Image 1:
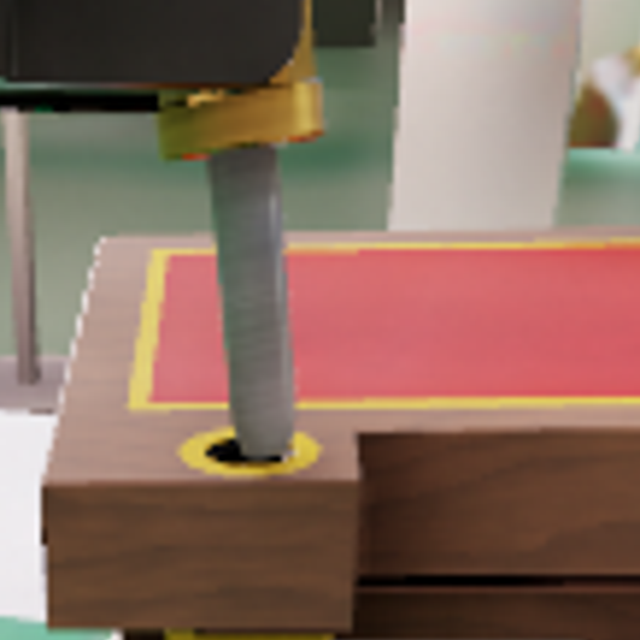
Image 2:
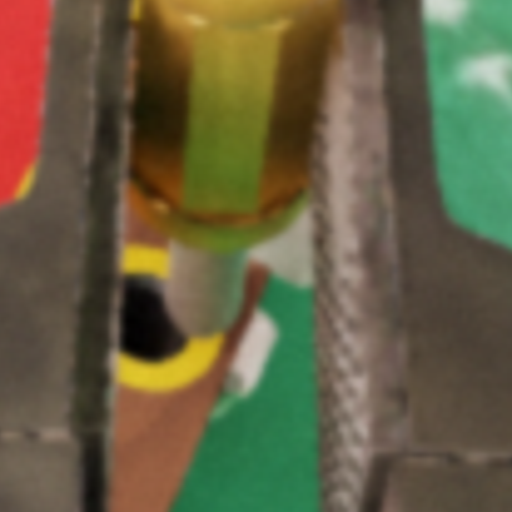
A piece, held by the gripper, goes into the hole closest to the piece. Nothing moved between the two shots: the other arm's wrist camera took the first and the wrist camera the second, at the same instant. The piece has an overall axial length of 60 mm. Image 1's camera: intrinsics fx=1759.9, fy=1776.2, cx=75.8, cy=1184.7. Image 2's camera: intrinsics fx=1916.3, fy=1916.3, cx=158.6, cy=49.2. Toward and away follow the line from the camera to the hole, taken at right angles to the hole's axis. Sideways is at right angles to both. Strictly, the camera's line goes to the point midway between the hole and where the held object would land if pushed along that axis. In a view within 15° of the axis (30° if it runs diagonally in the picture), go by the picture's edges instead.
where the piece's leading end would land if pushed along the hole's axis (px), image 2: (197, 324)
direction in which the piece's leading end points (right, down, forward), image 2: [-0.03, 0.56, 0.83]
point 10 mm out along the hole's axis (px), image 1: (252, 335)
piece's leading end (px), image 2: (201, 318)
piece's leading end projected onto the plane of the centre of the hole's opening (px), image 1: (267, 466)
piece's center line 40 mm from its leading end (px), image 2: (230, 37)
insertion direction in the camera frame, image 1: [0.03, 0.76, 0.65]
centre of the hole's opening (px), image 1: (249, 451)
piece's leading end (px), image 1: (267, 455)
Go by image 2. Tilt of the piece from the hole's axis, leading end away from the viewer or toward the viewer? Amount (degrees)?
away, 8.3°
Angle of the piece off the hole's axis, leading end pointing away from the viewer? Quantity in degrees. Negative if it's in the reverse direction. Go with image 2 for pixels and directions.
8.3
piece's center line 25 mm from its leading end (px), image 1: (240, 136)
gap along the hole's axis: 1.0 mm
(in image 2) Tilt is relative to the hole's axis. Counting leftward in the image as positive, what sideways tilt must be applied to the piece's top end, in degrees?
-11.2°
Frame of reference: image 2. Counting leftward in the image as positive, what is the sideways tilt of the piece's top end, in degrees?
11.2°
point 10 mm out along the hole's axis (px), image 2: (179, 255)
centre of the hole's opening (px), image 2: (145, 316)
